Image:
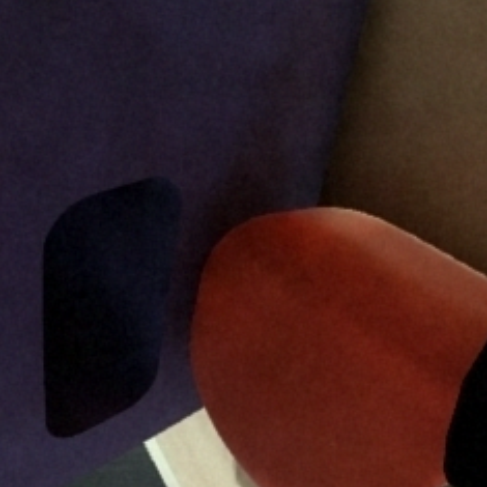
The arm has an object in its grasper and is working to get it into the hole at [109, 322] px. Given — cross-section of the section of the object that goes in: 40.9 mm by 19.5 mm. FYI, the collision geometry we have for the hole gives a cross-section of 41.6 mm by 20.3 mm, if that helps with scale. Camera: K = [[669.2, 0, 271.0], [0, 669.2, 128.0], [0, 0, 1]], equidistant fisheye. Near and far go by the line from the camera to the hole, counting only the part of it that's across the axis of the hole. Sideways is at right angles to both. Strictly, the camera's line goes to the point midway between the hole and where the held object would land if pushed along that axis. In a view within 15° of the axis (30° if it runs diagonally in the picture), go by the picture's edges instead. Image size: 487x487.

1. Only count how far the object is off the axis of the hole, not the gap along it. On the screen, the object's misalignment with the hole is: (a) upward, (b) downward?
(a) upward
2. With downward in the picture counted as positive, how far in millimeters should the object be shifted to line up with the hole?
+15.4 mm
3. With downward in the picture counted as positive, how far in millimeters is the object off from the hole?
-15.4 mm
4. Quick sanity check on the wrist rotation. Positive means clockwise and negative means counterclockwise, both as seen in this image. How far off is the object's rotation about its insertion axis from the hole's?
6.3°
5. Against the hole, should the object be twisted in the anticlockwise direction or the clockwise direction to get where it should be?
anticlockwise
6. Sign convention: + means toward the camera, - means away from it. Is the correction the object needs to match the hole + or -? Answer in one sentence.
The correction is +.
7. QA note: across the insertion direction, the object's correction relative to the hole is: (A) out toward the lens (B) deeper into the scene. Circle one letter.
A
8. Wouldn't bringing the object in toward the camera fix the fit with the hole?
Yes
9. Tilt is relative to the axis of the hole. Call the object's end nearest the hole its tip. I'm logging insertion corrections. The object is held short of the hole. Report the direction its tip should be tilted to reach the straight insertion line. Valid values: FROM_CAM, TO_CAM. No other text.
TO_CAM
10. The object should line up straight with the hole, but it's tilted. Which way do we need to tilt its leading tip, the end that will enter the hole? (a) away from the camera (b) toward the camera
b
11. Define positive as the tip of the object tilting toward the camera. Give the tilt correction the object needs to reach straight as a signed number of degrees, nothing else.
10.8
